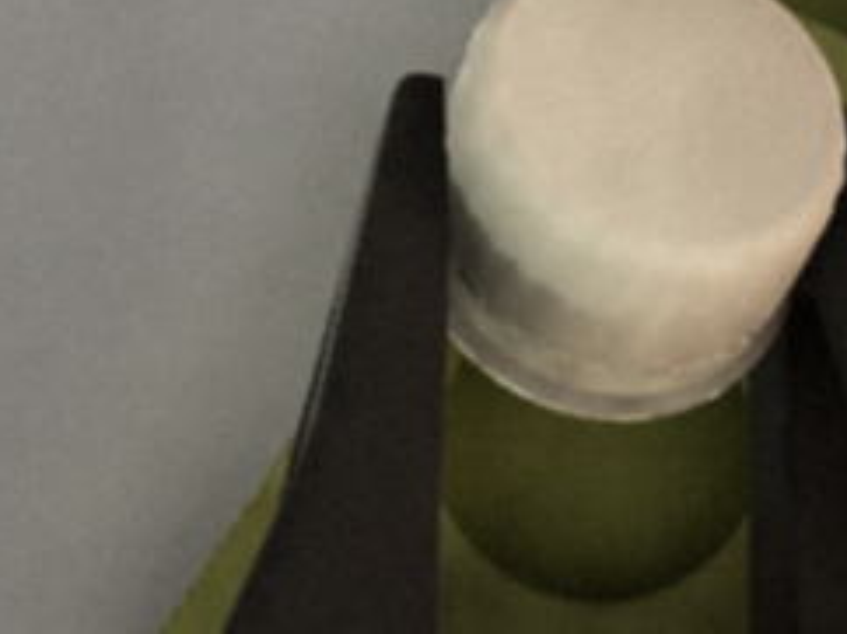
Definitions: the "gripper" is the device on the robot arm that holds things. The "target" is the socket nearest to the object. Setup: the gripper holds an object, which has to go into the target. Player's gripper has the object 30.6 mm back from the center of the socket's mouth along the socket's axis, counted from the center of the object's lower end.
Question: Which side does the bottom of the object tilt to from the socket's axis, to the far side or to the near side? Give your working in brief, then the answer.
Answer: Bottom at (602, 230)
20 mm back along its center line: (666, 89)
If it were straight, that would be at (614, 117)
The difference has a component of 37.2 px to the far side
At about 12.17 px/mm, that's 37.2 / 12.17 = 3.1 mm
Its tail end leans asin(3.1 / 20) = 9° that way, so its bottom points to the near side
Answer: Near side
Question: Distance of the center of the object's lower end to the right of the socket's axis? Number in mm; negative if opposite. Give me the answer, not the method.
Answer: -1.8
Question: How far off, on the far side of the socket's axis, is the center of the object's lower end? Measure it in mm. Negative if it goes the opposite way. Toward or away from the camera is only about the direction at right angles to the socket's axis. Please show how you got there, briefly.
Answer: Bottom at (602, 230), socket at (600, 409)
Gap along the axis ≈ 30.6 mm
Pushed straight in, it lands at (588, 359)
Its miss has a component of 48.0 px to the far side
Scale that way ≈ 10.43 px/mm
Offset = 48.0 / 10.43 = 4.6 mm
Answer: +4.6
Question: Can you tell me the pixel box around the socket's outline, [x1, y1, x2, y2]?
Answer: [426, 242, 772, 602]
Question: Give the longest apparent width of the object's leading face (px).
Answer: 396
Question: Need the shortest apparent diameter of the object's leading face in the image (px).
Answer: 341
